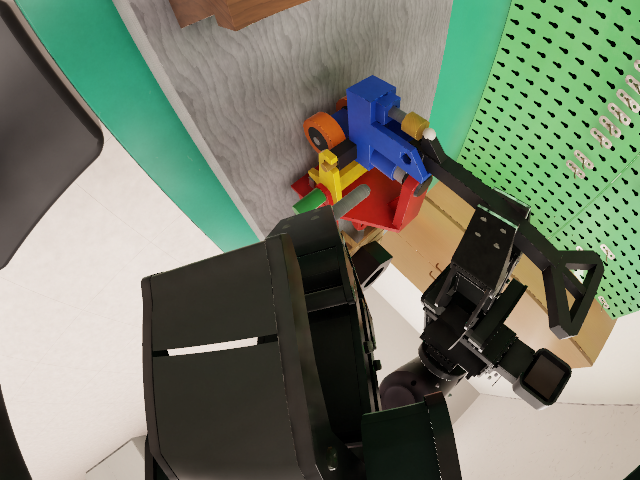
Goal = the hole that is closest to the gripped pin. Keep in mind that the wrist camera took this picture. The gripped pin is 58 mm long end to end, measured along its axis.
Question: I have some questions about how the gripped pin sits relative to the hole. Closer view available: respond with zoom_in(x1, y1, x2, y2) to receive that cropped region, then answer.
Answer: zoom_in(310, 90, 440, 220)
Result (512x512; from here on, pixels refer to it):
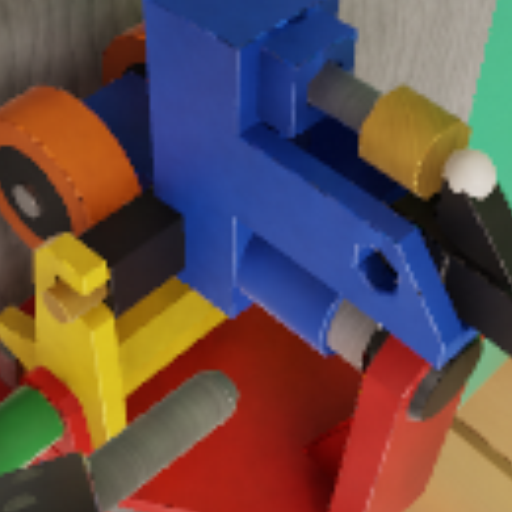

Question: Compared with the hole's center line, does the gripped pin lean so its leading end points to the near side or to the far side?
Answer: far side

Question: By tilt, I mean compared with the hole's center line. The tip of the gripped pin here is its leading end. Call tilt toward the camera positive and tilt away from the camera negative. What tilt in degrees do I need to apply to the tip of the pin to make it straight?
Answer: +5°

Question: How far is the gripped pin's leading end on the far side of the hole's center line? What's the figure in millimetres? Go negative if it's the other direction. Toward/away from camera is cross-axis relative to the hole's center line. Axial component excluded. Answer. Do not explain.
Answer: -3.6

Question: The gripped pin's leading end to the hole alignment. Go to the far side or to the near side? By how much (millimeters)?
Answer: far side, 3.6 mm
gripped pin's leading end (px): (223, 386)
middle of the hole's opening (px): (375, 270)
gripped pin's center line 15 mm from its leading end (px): (152, 442)
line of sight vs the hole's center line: 55 degrees
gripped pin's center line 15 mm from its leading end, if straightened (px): (149, 444)
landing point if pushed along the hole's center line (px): (384, 261)
